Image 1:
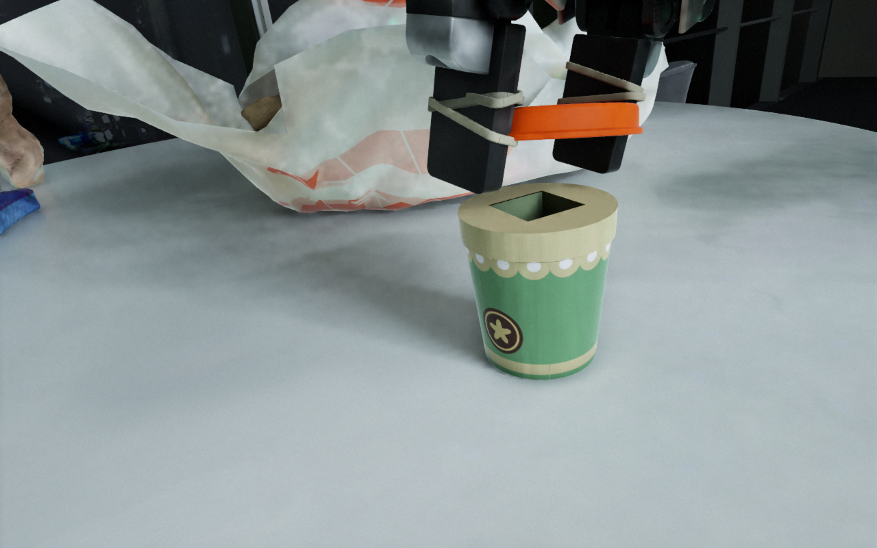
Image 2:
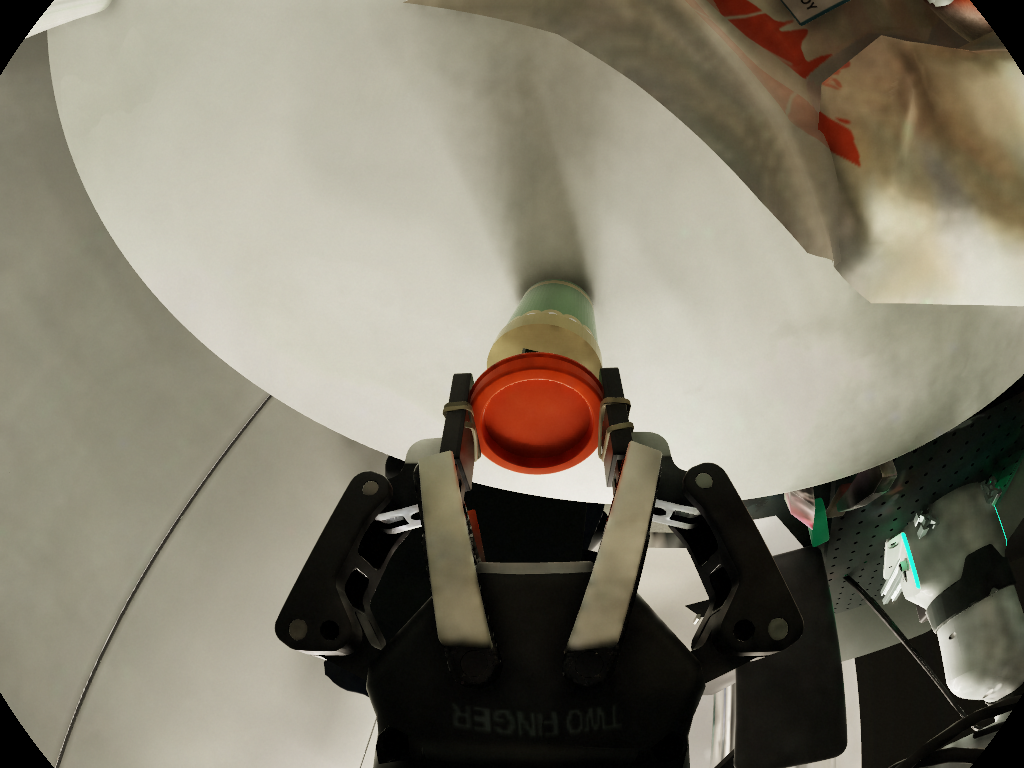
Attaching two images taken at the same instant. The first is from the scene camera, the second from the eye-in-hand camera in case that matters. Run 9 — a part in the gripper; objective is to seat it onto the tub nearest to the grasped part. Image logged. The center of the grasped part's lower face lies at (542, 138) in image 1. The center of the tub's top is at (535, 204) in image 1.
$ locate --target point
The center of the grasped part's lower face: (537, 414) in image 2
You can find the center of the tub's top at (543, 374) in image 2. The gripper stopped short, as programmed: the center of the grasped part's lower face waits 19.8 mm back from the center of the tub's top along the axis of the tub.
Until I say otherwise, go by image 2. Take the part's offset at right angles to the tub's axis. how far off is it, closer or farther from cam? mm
farther, 3.0 mm
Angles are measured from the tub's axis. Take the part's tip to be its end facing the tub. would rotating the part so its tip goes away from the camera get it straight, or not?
no
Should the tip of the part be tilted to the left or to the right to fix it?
The tip should be tilted to the right.
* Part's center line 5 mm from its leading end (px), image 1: (542, 119)
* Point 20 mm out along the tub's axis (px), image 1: (533, 136)
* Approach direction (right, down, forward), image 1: [0.10, 0.90, 0.42]
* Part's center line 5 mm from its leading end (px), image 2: (537, 422)
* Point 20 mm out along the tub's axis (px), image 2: (536, 408)
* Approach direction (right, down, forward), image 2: [0.19, -0.63, 0.75]
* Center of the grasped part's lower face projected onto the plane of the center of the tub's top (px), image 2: (544, 380)
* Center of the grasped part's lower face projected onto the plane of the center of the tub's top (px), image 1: (543, 206)
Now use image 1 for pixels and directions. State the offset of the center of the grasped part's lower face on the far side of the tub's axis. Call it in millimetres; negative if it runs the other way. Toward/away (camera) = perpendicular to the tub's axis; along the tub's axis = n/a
-1.9
